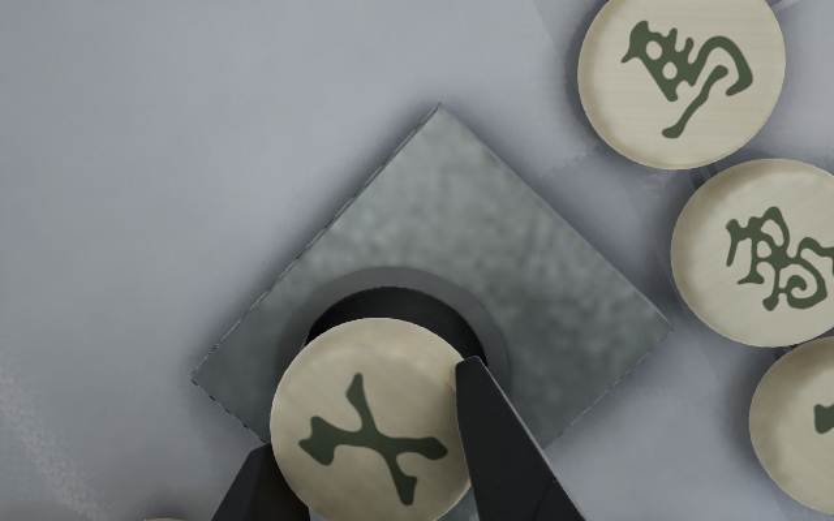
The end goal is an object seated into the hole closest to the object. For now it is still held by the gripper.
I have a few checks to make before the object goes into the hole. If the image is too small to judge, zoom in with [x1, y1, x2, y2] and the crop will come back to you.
[200, 160, 550, 510]
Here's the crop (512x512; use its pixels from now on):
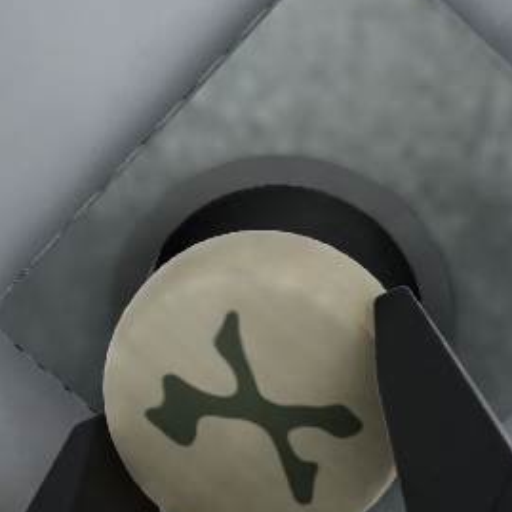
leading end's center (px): (273, 363)
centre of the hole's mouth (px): (281, 320)
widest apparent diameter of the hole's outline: 282 px
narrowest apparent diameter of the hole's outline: 262 px
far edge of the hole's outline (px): (255, 446)
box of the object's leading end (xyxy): [135, 226, 416, 493]
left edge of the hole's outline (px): (143, 292)
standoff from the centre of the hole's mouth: 17.9 mm
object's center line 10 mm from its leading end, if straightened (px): (265, 399)
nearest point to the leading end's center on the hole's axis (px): (270, 375)
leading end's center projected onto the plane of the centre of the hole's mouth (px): (283, 309)
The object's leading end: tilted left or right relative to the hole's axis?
right
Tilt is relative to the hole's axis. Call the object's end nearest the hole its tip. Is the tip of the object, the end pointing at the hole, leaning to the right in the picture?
Yes
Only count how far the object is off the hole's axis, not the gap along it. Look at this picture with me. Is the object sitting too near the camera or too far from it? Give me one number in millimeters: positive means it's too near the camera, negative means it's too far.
+1.6 mm
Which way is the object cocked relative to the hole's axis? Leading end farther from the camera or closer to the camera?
closer
